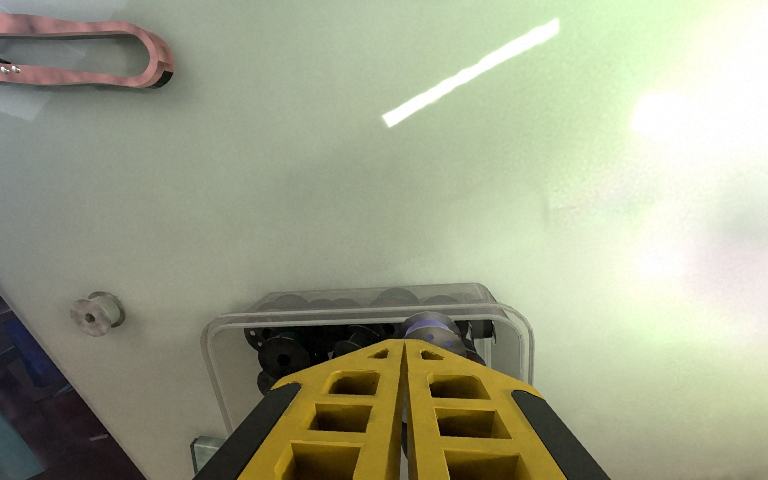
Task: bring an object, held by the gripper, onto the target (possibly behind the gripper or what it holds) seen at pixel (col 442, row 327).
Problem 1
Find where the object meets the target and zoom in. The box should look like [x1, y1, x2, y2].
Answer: [320, 140, 540, 360]
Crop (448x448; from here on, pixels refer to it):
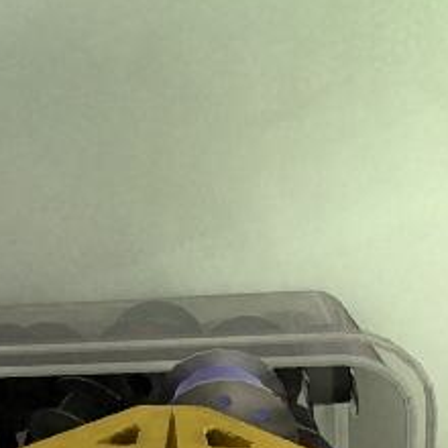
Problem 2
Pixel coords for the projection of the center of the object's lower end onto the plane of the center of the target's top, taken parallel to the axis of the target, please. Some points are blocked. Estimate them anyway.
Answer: (217, 322)
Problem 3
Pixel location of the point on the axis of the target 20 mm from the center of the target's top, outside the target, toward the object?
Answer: (257, 444)
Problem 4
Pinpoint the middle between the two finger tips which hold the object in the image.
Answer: (172, 436)
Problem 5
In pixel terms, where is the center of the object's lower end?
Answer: (220, 407)
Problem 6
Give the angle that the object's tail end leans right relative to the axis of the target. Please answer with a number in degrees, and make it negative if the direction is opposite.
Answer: +4
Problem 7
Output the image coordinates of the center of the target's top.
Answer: (250, 381)
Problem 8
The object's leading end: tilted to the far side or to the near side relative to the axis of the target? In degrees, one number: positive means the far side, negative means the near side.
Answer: +1
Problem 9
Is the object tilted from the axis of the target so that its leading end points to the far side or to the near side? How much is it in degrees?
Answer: 1 deg to the far side
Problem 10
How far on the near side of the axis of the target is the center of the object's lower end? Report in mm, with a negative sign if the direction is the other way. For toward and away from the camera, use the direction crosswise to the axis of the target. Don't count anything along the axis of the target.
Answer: +13.6
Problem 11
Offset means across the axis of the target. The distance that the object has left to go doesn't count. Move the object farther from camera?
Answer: Yes
